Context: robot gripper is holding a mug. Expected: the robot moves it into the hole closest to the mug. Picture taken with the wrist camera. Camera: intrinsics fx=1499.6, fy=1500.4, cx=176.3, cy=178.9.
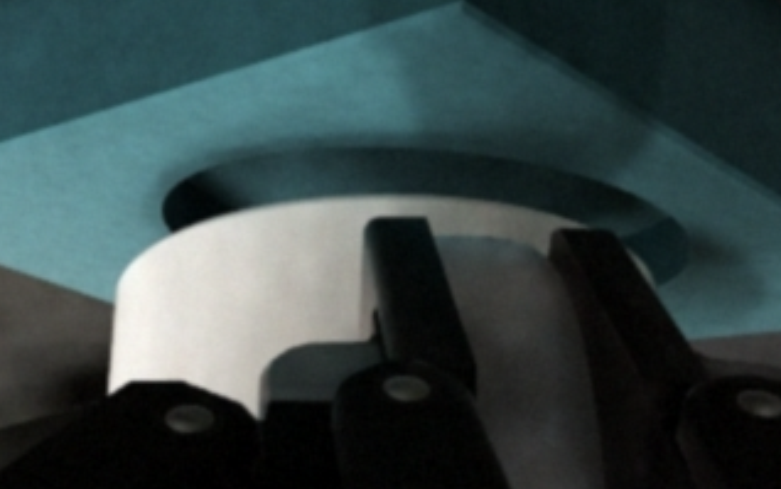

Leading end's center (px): [380, 302]
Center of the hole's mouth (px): [418, 242]
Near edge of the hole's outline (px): [429, 149]
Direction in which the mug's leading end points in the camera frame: [0.04, -0.90, 0.43]
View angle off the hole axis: 72 degrees
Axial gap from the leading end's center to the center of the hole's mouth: 12.7 mm
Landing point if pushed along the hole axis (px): [386, 227]
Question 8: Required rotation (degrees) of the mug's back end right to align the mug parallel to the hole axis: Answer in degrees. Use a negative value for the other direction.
-5
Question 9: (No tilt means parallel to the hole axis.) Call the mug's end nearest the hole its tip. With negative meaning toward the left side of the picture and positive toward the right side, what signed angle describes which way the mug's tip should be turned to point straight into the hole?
+5°
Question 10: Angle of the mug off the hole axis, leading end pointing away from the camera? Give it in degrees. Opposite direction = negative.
+6
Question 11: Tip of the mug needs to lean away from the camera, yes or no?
No
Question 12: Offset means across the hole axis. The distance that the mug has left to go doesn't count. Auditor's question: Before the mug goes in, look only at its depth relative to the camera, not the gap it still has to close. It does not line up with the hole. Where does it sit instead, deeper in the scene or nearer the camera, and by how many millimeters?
Nearer the camera, 6.7 mm
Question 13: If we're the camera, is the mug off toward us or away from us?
toward us
